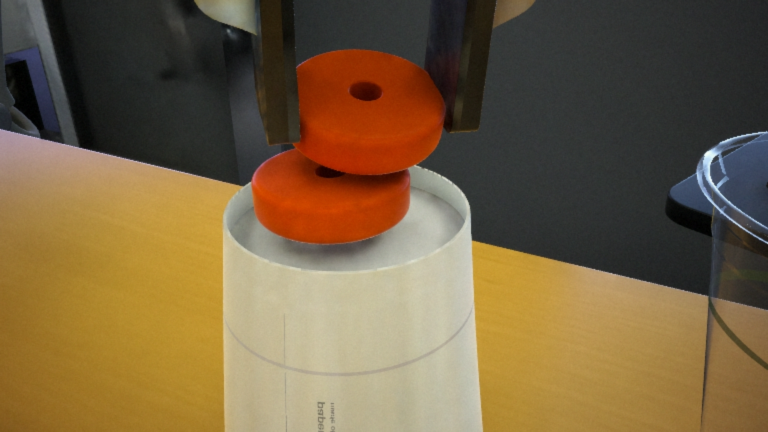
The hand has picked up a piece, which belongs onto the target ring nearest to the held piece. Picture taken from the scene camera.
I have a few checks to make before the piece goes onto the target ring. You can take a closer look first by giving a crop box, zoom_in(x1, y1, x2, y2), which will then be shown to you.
zoom_in(140, 0, 550, 410)
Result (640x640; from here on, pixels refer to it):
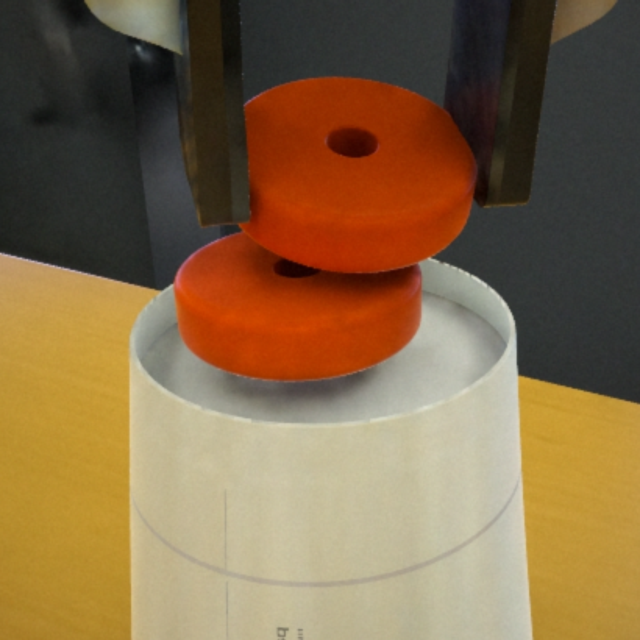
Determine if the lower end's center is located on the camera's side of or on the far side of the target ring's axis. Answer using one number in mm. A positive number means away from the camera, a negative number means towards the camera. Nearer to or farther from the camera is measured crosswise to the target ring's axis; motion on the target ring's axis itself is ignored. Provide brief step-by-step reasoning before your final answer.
Lower end at (347, 195), target ring at (298, 265)
Gap along the axis ≈ 9.0 mm
Pushed straight on, it lands at (348, 250)
Its miss has a component of 13.9 px away from the camera
Scale that way ≈ 2.62 px/mm
Offset = 13.9 / 2.62 = 5.3 mm
Final answer: +5.3
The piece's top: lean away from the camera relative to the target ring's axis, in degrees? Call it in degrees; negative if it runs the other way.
-17
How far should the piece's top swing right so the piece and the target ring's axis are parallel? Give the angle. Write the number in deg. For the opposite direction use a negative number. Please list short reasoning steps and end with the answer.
Lower end at (347, 195)
10 mm back along its center line: (352, 140)
If it were straight, that would be at (345, 131)
The difference has a component of 6.1 px right
At about 6.84 px/mm, that's 6.1 / 6.84 = 0.9 mm
Its top leans asin(0.9 / 10) = 5° that way, so its lower end points left
Final answer: -5
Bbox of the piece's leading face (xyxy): [222, 126, 467, 278]
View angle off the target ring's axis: 66°
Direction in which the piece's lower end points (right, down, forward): [-0.10, 0.70, 0.71]
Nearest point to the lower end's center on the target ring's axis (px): (295, 209)
